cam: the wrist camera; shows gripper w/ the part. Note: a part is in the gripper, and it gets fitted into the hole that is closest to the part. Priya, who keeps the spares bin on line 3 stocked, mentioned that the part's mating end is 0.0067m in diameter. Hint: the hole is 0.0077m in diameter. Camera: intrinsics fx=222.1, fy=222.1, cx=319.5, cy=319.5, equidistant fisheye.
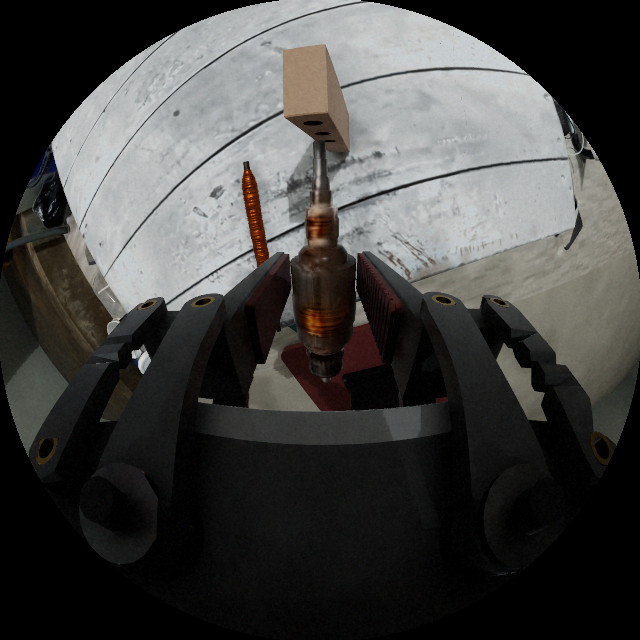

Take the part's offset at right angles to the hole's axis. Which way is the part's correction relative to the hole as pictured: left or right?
Right
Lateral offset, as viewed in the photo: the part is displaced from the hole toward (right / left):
Left
